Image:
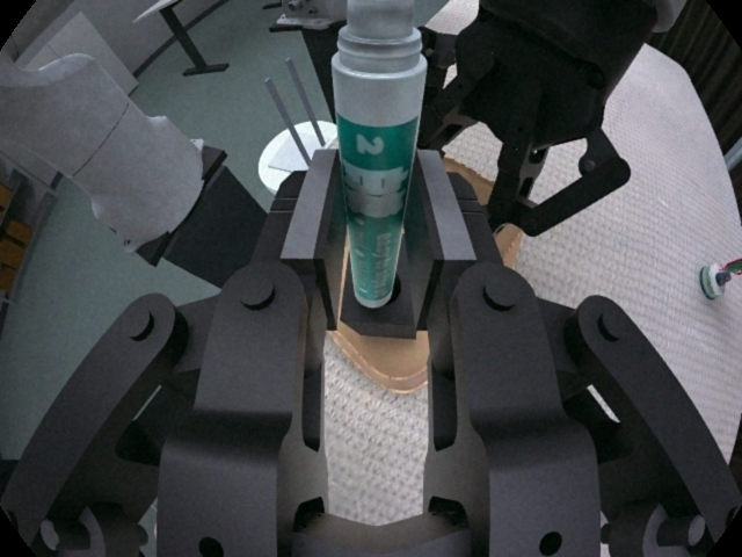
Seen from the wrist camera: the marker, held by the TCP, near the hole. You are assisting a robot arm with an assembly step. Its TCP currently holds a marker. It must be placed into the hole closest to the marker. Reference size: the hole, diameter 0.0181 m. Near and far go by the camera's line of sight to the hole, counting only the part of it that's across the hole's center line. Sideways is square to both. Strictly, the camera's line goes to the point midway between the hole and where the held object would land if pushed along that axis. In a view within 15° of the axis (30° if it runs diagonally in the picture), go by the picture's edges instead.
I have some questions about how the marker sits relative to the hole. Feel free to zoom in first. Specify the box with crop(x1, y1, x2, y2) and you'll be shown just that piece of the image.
crop(280, 210, 440, 370)
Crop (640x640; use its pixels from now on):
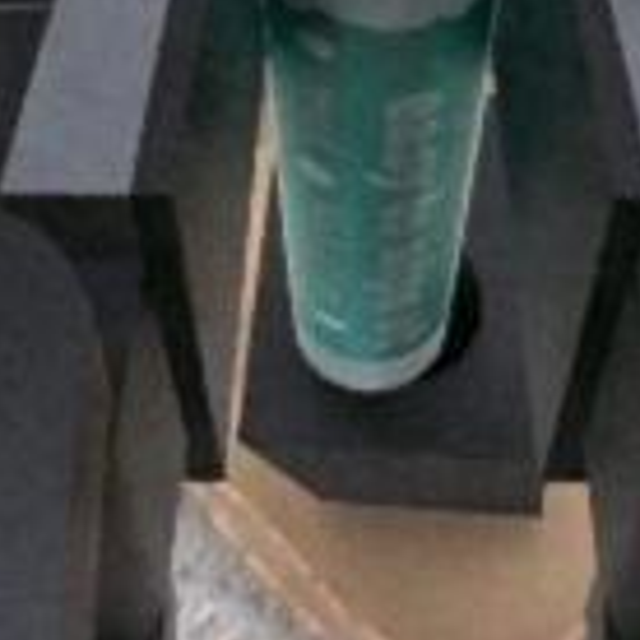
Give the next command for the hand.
Tilt the marker's tail end 10 deg left, pivoting on its lower end. Shift the marker 4.2 mm right and 1.4 mm to the far side. Then guide it straight in.
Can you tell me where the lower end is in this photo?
(370, 321)
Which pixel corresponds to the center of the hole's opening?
(405, 306)
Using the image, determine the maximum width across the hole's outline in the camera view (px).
157 px
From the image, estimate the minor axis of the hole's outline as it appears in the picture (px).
149 px
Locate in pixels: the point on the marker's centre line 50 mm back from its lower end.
(377, 69)
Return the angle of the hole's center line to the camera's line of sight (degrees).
18 deg
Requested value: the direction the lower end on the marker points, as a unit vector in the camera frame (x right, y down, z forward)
[0.00, 0.41, 0.91]
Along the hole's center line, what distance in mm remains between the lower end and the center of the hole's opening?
4.9 mm
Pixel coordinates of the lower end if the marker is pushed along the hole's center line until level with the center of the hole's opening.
(376, 332)
